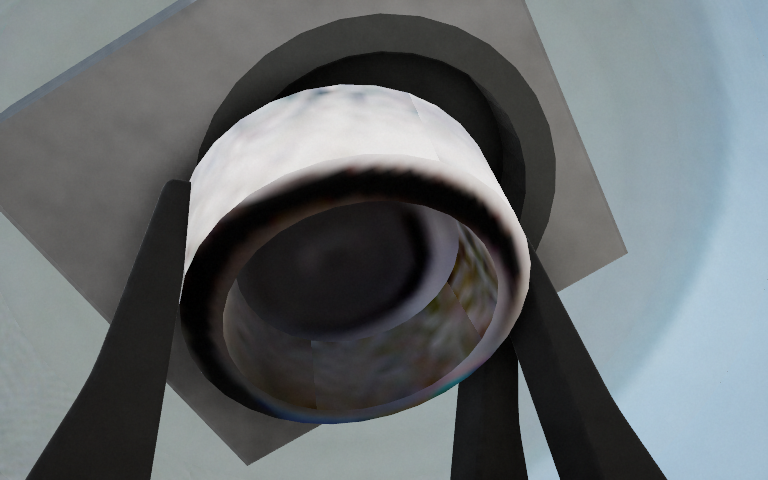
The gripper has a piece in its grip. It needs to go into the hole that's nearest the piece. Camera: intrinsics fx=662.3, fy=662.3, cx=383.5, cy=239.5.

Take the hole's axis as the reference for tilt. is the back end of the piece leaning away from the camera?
yes
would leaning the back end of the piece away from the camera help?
no
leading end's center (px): (343, 233)
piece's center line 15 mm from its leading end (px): (357, 288)
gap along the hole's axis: 8.0 mm
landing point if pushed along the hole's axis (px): (337, 215)
